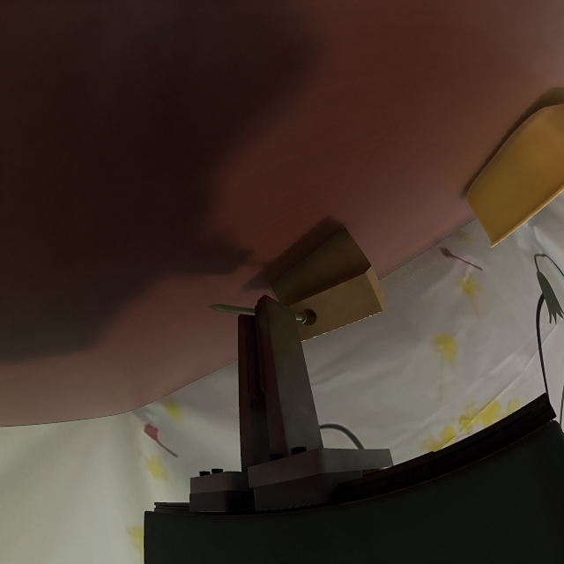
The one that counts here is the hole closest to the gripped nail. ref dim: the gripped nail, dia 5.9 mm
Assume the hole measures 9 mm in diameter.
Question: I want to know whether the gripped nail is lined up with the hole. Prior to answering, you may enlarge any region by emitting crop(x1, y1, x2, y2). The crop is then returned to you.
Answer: crop(260, 260, 360, 360)
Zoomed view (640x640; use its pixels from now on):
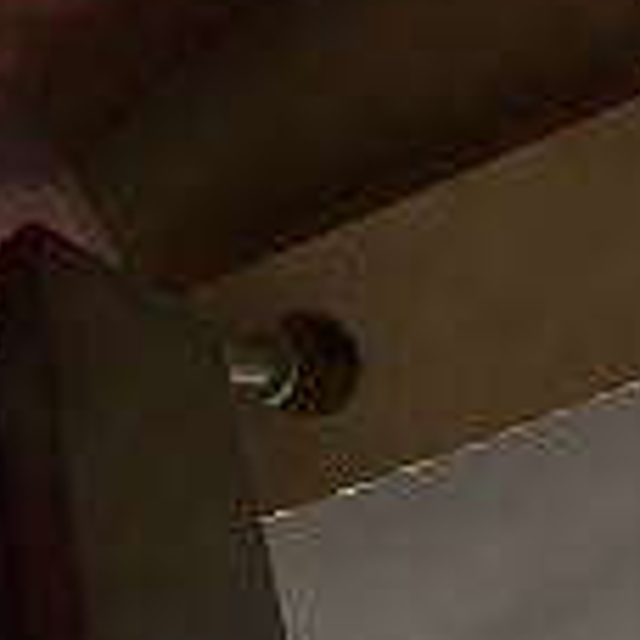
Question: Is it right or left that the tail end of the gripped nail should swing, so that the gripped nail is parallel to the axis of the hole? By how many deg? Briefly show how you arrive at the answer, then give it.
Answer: Leading end at (267, 367)
10 mm back along its center line: (192, 359)
If it were straight, that would be at (222, 405)
The difference has a component of 35.4 px left
At about 12.28 px/mm, that's 35.4 / 12.28 = 2.9 mm
Its tail end leans asin(2.9 / 10) = 17° that way, so its leading end points right
Answer: 17° right
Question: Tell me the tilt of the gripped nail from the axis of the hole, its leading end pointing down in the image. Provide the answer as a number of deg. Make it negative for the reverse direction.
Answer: 18
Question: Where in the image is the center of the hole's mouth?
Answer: (307, 364)
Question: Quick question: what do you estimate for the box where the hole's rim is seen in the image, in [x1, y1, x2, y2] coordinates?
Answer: [255, 311, 360, 417]
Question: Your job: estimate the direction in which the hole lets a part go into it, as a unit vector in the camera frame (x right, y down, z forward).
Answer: [0.40, -0.18, 0.90]
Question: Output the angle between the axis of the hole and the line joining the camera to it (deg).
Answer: 25
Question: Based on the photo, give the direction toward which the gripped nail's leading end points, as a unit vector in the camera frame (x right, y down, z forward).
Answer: [0.63, 0.16, 0.76]
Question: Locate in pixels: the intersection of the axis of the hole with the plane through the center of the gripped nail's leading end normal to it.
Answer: (299, 371)
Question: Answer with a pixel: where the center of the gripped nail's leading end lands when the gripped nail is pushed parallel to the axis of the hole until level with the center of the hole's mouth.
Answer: (275, 360)
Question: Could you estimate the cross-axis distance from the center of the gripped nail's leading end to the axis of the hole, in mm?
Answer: 2.8
